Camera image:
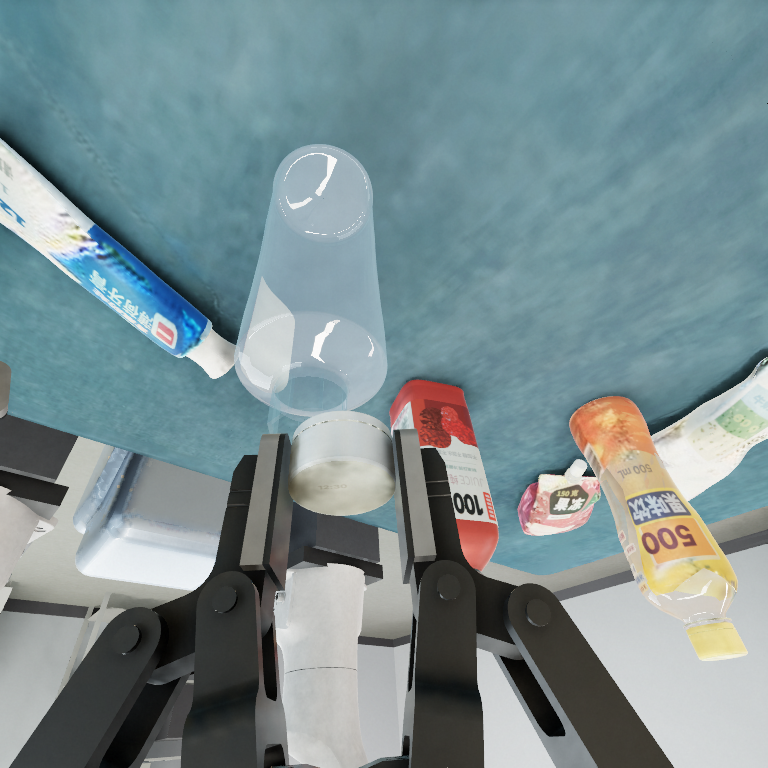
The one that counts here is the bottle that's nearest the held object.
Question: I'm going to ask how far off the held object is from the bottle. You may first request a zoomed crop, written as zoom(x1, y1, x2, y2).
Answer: zoom(200, 330, 450, 580)
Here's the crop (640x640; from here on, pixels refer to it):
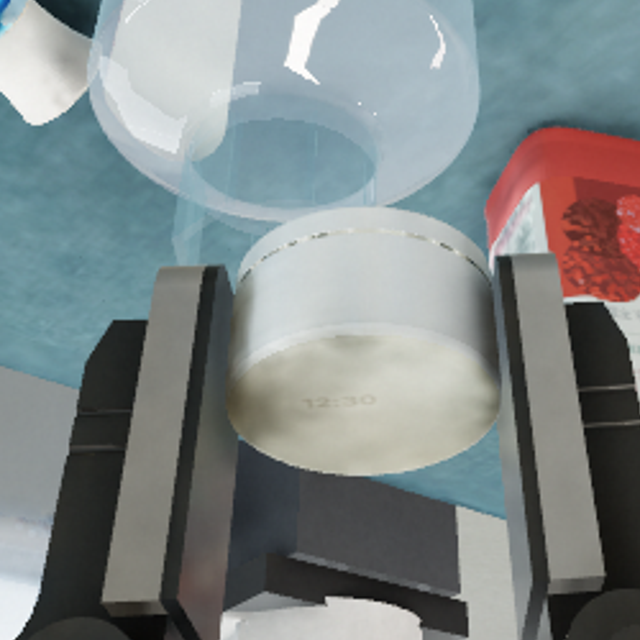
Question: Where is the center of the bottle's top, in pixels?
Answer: (277, 261)
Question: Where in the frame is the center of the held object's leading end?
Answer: (366, 287)
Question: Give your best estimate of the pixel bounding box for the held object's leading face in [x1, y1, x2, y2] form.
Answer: [237, 204, 493, 356]
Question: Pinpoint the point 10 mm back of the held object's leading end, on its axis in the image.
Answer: (365, 356)
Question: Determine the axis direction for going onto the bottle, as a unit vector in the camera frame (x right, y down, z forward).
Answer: [-0.06, -0.75, 0.66]
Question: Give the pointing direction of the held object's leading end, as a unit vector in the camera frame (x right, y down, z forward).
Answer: [-0.06, -0.72, 0.69]
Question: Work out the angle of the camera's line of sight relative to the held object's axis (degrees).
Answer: 54
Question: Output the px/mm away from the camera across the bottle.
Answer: 4.6
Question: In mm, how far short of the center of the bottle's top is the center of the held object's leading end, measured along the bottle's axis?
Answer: 4.2 mm
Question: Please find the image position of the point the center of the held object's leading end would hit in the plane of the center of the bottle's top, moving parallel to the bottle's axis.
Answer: (366, 258)
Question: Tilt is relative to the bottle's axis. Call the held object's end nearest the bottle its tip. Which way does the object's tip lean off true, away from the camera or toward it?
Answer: Away
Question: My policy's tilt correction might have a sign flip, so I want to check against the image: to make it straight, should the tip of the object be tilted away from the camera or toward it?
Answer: The tip should be tilted toward the camera.
